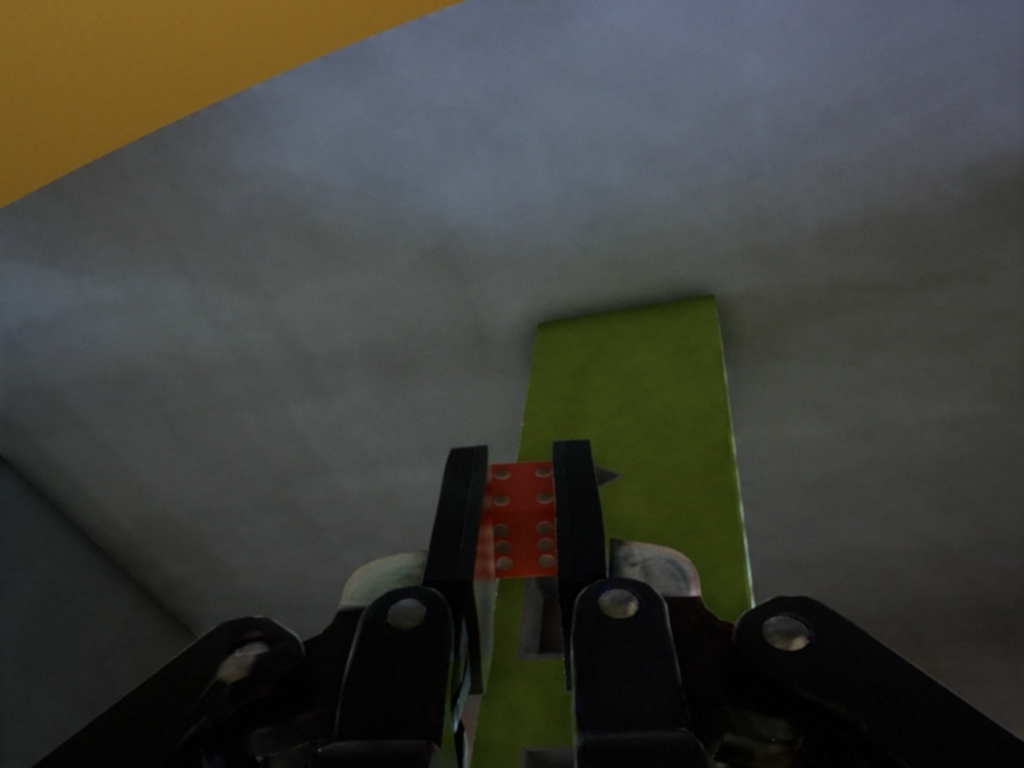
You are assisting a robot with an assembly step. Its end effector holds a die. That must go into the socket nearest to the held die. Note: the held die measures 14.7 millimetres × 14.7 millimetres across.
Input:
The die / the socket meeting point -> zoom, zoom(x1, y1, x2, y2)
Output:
zoom(370, 430, 660, 720)
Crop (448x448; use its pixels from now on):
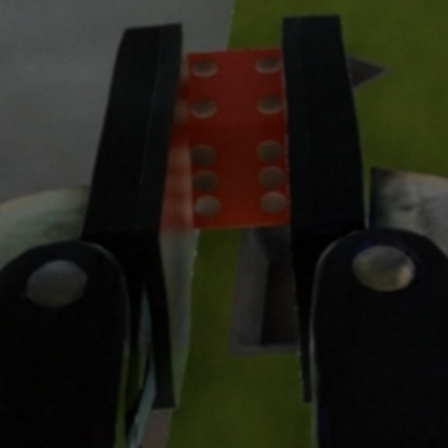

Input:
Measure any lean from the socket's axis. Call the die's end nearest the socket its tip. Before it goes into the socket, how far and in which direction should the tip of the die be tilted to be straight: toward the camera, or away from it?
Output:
7° away from the camera

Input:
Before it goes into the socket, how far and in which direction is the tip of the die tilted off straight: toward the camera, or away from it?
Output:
7° toward the camera

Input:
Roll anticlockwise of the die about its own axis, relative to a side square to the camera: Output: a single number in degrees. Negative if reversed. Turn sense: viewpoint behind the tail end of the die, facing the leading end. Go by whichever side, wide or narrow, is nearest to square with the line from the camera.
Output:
-2

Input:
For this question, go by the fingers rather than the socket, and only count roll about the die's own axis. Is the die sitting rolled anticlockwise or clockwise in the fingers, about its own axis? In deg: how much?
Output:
anticlockwise, 1°

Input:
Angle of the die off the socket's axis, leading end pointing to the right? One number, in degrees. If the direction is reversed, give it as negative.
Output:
-15

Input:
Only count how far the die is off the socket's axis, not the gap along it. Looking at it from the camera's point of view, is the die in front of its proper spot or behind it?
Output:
behind

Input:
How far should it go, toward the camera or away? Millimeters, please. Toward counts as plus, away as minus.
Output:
+5.2 mm

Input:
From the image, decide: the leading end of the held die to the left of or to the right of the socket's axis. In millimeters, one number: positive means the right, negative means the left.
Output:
-2.9

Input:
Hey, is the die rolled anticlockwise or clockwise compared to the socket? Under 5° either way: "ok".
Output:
anticlockwise

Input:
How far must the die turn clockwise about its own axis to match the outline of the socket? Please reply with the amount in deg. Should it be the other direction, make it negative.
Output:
9
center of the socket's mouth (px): [311, 277]
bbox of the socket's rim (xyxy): [236, 212, 382, 346]
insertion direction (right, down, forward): [0.29, 0.72, 0.63]
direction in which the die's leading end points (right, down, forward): [0.07, 0.86, 0.50]
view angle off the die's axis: 48°
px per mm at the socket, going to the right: 8.2
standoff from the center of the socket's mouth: 15.2 mm
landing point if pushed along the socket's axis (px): [275, 256]
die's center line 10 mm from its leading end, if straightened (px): [216, 133]
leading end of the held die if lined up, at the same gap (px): [279, 206]
